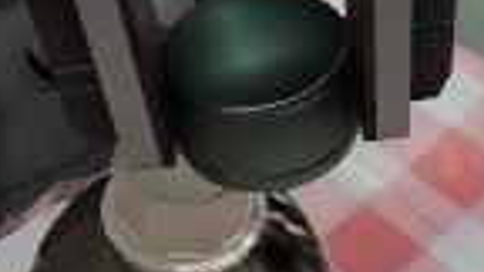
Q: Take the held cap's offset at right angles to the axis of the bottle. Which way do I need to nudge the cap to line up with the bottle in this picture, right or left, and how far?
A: Left, 13 mm
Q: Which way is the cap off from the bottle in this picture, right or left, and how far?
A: Right, 13 mm
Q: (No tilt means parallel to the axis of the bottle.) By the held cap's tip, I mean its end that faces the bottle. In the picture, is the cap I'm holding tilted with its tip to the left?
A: No
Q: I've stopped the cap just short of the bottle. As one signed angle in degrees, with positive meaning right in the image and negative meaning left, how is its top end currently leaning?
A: -10°
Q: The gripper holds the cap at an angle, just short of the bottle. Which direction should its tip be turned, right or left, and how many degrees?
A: Left, 10 degrees
